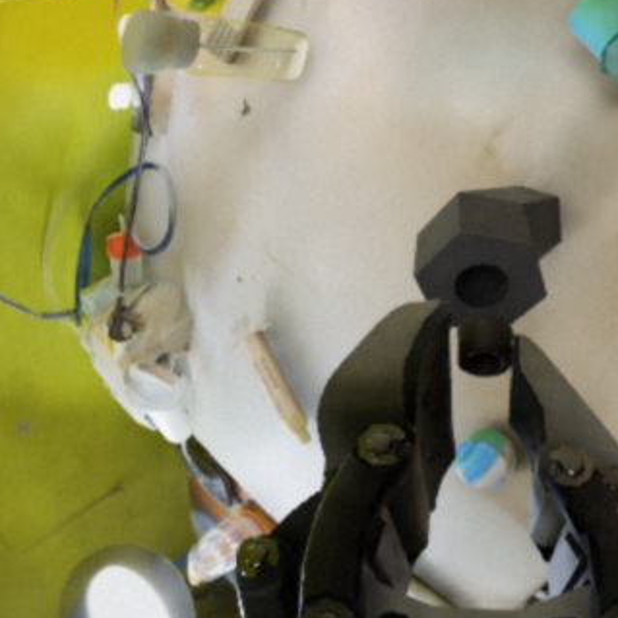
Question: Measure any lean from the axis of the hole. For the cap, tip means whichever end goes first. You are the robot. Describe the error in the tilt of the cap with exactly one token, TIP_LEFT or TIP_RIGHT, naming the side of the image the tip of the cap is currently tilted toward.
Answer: TIP_RIGHT
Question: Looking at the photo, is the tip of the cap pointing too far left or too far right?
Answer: It's pointing too far right.
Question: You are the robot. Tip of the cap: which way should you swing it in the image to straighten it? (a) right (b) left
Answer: b
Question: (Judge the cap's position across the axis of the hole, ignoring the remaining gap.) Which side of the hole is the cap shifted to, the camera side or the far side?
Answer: The far side, 5.0 mm.
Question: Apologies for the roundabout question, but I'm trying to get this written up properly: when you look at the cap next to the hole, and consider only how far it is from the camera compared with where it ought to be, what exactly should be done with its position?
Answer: Move it closer to the camera
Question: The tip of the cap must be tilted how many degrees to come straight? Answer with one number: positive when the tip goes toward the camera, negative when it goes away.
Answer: -7°
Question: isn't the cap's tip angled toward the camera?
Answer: yes
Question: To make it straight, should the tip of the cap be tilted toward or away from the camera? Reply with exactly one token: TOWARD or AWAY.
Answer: AWAY
